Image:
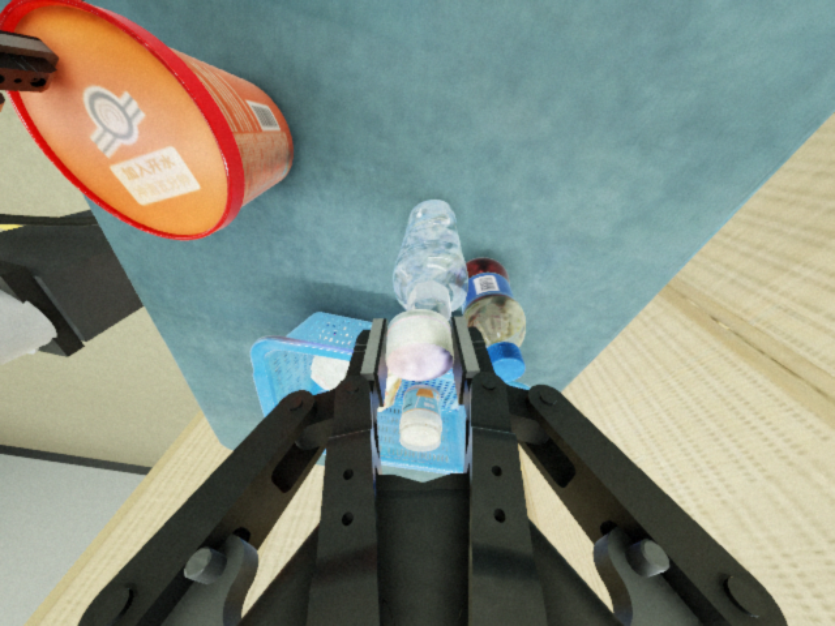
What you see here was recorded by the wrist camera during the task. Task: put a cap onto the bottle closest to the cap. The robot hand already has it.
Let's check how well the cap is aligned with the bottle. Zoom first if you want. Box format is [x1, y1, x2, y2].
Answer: [310, 250, 460, 400]
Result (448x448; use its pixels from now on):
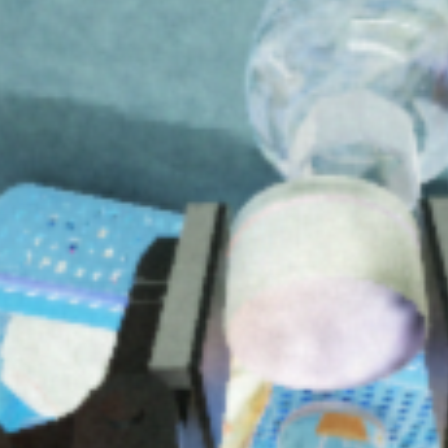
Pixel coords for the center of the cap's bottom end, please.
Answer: (324, 242)
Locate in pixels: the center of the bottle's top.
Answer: (355, 189)
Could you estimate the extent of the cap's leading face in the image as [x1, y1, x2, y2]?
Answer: [229, 174, 418, 298]
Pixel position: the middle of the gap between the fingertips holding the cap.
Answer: (325, 265)
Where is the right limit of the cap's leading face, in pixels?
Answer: (417, 241)
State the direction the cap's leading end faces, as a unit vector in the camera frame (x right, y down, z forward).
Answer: [-0.02, -0.70, 0.71]
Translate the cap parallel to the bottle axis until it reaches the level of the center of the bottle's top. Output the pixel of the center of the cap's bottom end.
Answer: (330, 164)
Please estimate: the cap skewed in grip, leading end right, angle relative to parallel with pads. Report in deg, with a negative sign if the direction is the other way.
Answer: 0
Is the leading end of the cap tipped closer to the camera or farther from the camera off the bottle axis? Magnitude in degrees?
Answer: Closer, 8 deg
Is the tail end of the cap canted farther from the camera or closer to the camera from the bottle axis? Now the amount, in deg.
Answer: Farther, 8 deg
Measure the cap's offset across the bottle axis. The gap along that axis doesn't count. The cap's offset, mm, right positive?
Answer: -5.2 mm
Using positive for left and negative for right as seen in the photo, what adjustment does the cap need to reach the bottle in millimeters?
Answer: -5.2 mm
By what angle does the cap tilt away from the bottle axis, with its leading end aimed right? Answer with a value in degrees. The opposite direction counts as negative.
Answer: -5
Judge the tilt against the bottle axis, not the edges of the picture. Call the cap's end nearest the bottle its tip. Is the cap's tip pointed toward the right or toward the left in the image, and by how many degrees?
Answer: Toward the left, 5°
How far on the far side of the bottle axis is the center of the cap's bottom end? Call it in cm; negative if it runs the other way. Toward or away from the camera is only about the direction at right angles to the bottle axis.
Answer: -0.59
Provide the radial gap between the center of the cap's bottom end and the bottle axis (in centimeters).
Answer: 0.78 cm
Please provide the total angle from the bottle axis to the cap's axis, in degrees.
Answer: 9 deg
